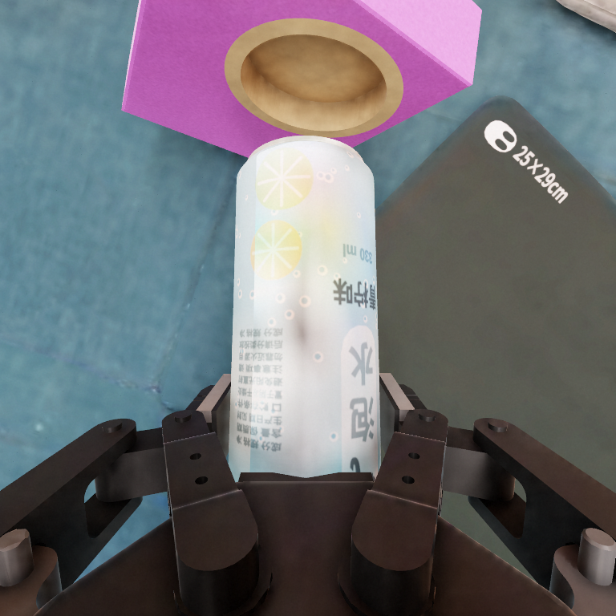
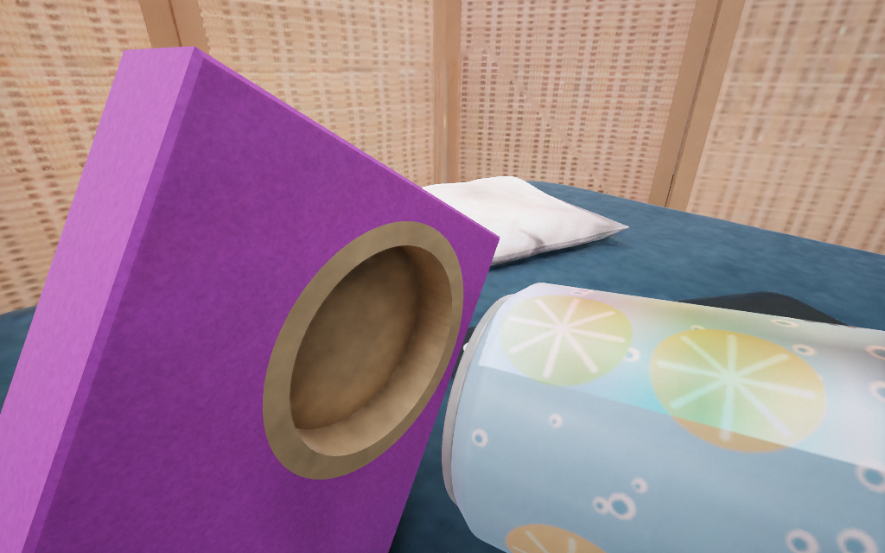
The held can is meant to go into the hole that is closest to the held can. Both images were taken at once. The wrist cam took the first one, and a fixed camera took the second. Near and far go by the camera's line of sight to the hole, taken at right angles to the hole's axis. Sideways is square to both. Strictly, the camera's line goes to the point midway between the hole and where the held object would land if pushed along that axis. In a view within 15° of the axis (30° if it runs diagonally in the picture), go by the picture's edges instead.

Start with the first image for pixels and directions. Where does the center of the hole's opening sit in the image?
(313, 92)
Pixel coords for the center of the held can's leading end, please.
(305, 169)
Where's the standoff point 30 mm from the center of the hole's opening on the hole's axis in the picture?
(303, 161)
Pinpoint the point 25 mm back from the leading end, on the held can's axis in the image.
(304, 228)
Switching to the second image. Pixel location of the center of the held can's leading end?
(493, 395)
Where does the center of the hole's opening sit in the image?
(386, 351)
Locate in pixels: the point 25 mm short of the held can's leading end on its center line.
(605, 431)
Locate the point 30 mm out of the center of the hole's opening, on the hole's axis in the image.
(474, 399)
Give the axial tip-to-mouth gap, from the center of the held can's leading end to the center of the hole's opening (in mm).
34.4
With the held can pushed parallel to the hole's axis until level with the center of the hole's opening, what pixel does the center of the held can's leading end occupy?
(389, 341)
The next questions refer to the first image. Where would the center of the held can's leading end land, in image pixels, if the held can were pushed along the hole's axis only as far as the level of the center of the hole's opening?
(316, 88)
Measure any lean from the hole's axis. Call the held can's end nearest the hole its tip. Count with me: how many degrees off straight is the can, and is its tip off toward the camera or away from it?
7 degrees, away from the camera.
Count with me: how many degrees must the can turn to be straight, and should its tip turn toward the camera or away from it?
7 degrees, toward the camera.
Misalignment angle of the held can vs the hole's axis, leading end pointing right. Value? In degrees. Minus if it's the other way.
-7
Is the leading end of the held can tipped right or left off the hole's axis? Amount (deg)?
7° left
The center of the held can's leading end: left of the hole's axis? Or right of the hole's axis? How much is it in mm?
1.1 mm right
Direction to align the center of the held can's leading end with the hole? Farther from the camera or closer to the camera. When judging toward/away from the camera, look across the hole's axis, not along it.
Farther
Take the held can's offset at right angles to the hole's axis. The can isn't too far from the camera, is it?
No, it isn't.
